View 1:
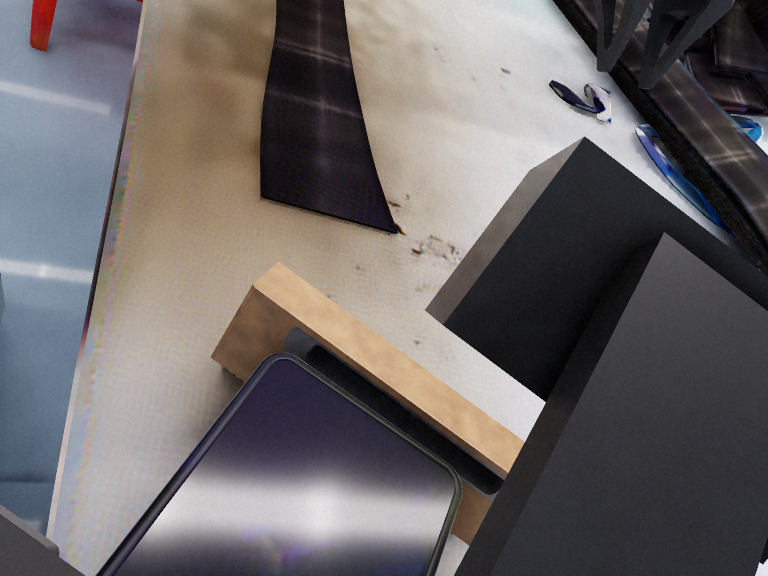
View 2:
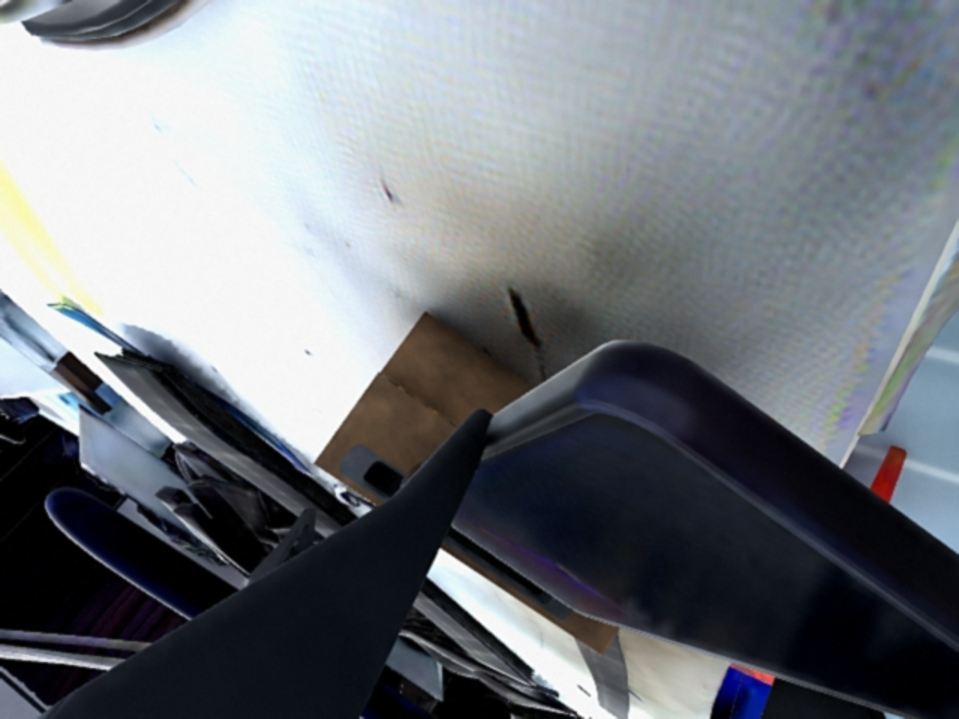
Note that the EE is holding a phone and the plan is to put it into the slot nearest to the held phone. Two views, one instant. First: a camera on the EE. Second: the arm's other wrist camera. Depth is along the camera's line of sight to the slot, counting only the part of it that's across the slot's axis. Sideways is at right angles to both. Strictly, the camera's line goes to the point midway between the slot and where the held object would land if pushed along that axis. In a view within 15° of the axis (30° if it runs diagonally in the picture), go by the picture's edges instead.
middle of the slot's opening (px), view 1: [403, 420]
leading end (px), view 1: [369, 414]
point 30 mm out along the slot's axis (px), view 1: [376, 483]
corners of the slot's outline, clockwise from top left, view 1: [315, 342], [507, 482], [490, 497], [302, 360]
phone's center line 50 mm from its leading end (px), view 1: [298, 547]
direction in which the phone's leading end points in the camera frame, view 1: [0.37, -0.58, 0.73]
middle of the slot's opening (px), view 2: [462, 533]
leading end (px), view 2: [495, 541]
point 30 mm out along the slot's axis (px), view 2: [475, 554]
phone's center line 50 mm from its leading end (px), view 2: [546, 545]
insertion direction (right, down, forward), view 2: [-0.16, 0.06, 0.99]
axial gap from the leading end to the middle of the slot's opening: 3 mm
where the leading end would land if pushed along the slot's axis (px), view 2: [493, 539]
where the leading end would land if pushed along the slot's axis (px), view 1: [372, 409]
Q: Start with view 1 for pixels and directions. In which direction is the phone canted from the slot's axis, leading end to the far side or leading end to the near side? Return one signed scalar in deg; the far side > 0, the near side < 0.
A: -13
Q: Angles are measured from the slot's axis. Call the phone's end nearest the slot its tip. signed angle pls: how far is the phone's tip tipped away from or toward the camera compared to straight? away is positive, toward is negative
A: -13°
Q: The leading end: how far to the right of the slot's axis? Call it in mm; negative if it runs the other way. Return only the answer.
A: -11
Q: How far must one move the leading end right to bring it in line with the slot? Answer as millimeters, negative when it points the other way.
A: 11
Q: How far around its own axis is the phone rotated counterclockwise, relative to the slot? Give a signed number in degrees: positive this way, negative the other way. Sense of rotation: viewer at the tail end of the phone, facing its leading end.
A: -1
